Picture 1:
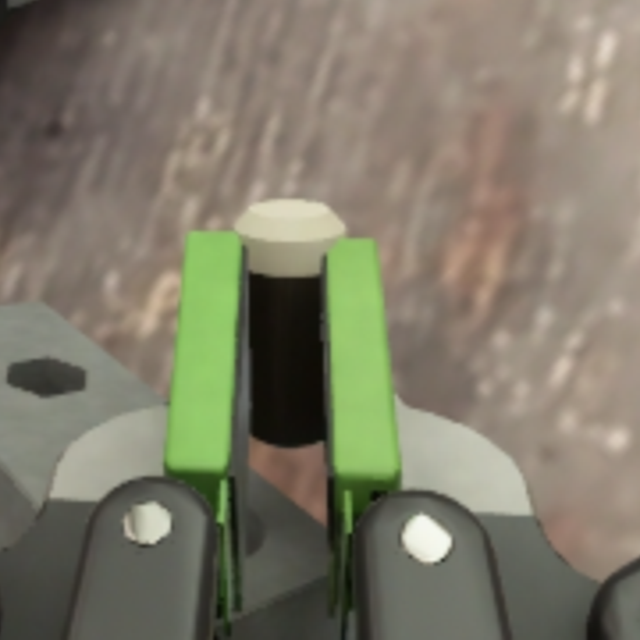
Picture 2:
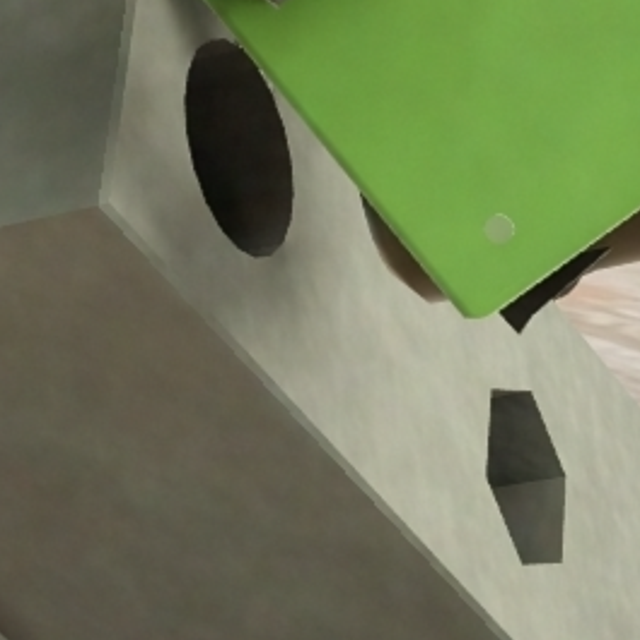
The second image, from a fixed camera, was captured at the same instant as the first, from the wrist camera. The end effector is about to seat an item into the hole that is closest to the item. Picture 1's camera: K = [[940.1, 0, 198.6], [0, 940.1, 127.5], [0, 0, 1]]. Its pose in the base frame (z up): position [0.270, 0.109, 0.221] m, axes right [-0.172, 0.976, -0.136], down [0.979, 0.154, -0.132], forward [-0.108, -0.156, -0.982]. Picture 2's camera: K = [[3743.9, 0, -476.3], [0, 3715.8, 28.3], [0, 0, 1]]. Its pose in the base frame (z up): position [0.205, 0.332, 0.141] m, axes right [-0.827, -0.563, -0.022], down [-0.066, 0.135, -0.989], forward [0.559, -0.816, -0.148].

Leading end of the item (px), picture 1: (289, 430)
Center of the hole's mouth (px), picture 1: (207, 524)
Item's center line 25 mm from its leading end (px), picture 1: (289, 245)
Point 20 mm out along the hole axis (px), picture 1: (227, 381)
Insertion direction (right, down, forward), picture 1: [-0.13, 0.98, 0.18]
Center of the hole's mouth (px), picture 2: (240, 147)
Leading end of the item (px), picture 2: (383, 203)
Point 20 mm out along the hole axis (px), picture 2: (517, 85)
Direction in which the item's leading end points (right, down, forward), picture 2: [-0.86, 0.23, 0.45]
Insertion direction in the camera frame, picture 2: [-0.79, 0.22, 0.58]
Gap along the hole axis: 12.6 mm
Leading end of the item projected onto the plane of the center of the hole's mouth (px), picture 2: (207, 240)
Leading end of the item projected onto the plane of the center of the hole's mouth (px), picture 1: (275, 517)

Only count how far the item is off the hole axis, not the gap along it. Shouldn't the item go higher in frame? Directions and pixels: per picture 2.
Yes

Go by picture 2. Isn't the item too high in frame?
No

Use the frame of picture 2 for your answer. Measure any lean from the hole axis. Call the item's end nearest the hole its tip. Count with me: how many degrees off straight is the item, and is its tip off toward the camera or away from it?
8.3 degrees, toward the camera.

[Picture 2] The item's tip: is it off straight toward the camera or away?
Toward, by 8.3°.

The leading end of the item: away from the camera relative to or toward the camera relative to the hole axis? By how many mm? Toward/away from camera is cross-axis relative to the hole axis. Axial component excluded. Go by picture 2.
Toward, 8.0 mm

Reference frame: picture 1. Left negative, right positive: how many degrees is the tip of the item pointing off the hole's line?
8.2°

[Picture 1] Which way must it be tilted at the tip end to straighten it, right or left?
left

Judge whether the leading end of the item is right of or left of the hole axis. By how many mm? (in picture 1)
Right, 8.7 mm
